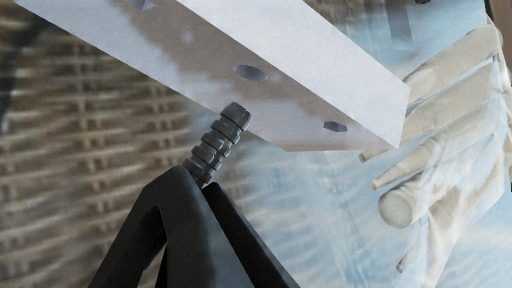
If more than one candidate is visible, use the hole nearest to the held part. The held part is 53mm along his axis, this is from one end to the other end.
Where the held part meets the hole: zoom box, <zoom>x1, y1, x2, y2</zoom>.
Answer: <zoom>120, 40, 310, 230</zoom>
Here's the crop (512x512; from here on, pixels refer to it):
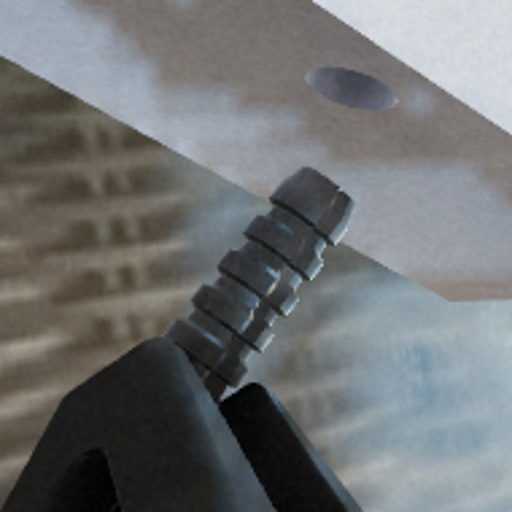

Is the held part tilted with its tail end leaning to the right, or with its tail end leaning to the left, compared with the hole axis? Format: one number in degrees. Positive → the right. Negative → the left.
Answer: -20

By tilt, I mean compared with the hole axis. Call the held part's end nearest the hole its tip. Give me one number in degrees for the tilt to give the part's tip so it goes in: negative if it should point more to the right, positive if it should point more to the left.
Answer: +20°

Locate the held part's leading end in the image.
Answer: [330, 183]

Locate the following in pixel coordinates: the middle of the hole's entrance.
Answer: [351, 89]

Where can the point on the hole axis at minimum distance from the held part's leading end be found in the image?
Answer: [327, 173]

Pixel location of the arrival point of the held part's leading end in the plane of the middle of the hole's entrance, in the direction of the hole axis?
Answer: [353, 100]

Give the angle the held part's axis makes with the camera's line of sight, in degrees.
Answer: 80°

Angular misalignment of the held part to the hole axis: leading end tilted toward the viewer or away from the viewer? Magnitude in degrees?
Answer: Toward, 8°

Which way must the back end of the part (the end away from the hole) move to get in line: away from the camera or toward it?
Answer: Toward it

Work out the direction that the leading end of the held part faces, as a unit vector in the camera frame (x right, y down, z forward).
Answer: [0.58, -0.80, 0.14]

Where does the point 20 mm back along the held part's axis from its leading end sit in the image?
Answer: [220, 334]
